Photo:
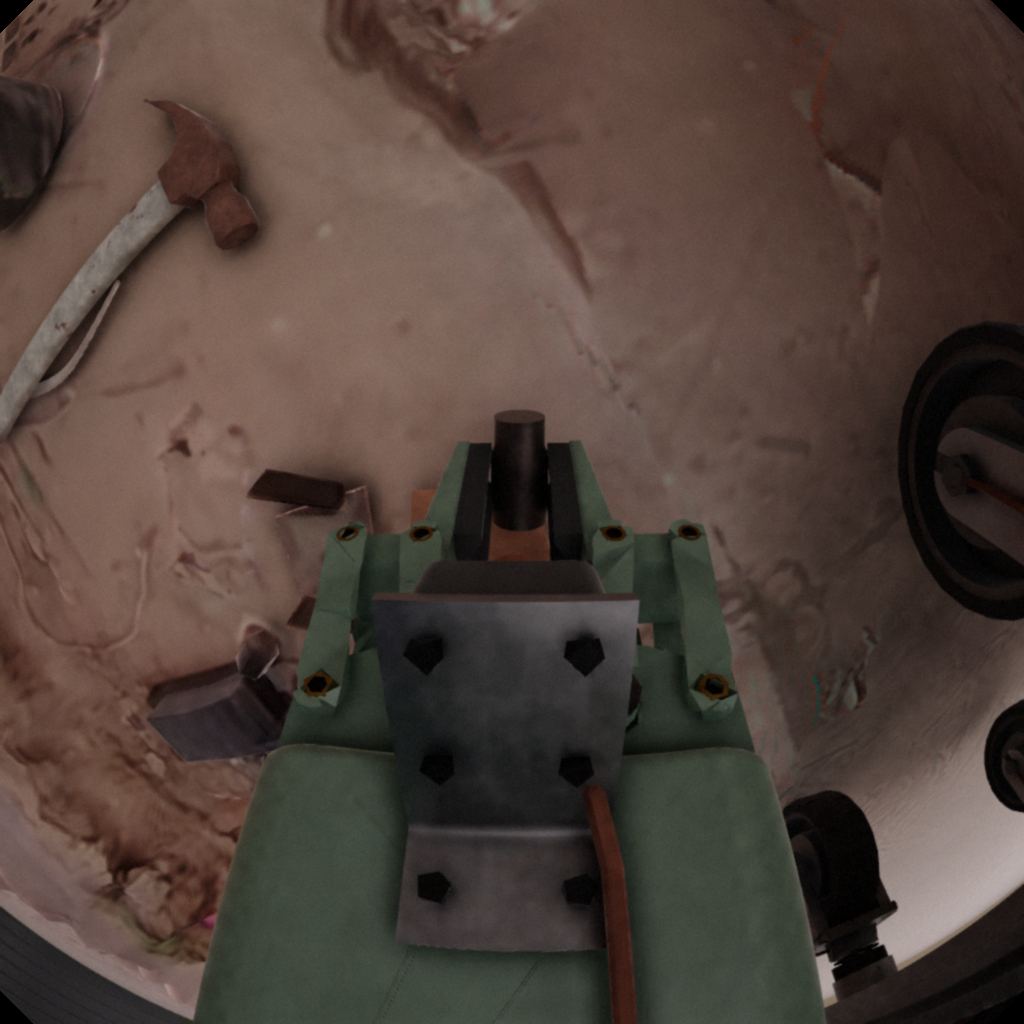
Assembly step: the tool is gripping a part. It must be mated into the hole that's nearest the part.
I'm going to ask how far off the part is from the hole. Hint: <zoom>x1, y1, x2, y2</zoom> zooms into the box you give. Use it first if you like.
<zoom>340, 350, 660, 670</zoom>
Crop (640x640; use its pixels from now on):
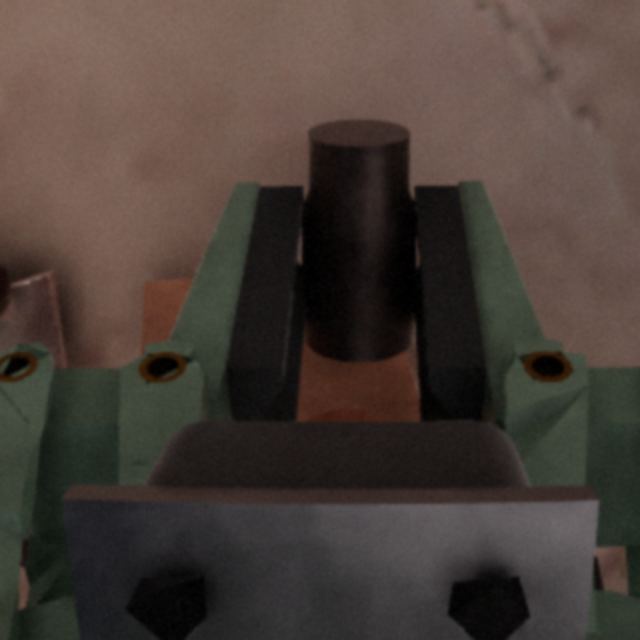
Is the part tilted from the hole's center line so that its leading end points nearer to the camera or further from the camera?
nearer
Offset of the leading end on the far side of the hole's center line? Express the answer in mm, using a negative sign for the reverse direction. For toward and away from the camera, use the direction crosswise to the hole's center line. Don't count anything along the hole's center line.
-1.8
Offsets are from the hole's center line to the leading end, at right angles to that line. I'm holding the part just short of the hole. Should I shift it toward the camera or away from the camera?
I should shift it away from the camera.
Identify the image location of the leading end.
(359, 335)
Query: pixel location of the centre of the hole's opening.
(346, 444)
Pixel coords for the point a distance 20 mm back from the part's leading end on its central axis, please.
(359, 233)
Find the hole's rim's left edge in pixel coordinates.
(293, 443)
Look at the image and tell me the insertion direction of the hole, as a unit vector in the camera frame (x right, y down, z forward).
[-0.01, 0.79, 0.61]
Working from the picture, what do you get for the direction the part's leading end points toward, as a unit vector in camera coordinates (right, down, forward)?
[0.01, 0.89, 0.45]
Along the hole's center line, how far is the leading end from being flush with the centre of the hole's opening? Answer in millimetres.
29.5 mm
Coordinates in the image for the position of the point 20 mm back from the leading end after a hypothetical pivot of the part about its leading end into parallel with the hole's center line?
(361, 243)
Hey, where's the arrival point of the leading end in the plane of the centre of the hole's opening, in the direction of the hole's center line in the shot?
(356, 450)
